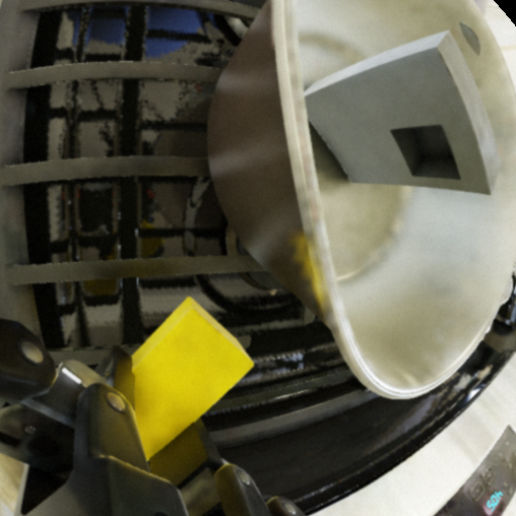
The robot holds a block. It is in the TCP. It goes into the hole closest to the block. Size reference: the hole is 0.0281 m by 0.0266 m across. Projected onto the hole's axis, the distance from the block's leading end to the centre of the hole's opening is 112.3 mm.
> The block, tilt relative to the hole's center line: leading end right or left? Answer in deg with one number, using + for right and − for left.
-1
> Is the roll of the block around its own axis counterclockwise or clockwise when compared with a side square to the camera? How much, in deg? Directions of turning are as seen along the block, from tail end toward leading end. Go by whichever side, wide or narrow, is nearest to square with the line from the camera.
Clockwise, 15°
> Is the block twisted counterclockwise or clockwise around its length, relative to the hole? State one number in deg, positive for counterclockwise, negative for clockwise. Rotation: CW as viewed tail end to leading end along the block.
16
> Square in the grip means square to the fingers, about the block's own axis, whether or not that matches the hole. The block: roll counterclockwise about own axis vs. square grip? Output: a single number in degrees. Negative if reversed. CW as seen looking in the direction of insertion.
7
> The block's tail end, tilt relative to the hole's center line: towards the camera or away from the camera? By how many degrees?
Towards, 3°
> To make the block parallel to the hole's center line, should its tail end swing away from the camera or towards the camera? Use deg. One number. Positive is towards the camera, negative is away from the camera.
-3
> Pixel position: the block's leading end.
(218, 326)
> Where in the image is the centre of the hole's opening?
(425, 153)
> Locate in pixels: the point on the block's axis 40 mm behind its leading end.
(140, 403)
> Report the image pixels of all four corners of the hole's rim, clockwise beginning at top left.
(389, 129), (441, 124), (461, 179), (412, 176)
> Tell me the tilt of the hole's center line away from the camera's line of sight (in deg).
44°
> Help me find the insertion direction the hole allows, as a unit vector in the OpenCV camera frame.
[0.68, -0.73, -0.06]
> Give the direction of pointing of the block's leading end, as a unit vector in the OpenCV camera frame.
[0.69, -0.73, -0.01]
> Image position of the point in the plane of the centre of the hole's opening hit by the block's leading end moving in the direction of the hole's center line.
(394, 123)
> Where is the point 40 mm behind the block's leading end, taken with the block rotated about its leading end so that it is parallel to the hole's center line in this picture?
(142, 401)
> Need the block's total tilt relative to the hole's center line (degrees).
3°
